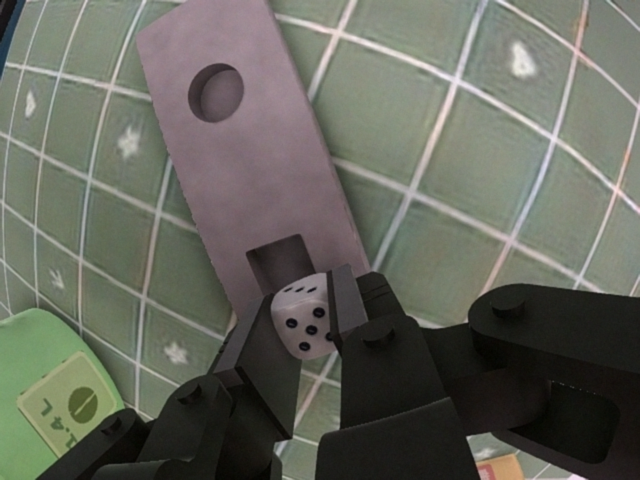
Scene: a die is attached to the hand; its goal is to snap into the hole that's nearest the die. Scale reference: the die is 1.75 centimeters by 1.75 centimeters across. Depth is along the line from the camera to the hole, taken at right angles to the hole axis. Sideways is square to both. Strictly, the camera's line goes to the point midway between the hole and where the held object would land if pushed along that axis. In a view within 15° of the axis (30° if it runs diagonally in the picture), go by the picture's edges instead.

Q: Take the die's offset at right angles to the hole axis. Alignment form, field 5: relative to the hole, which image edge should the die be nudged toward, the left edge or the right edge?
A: Left edge
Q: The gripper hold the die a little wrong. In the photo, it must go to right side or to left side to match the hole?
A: Left side
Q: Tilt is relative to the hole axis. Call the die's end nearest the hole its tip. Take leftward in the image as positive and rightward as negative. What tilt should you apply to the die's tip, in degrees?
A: -5°
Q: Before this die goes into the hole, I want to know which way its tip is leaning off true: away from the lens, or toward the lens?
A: Away from the lens
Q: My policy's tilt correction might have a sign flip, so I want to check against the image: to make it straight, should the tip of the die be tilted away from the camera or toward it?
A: The tip should be tilted toward the camera.
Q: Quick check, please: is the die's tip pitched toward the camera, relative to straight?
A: No
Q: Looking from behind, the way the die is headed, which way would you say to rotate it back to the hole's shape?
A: Clockwise.
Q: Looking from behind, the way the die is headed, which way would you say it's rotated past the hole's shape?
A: Counterclockwise.
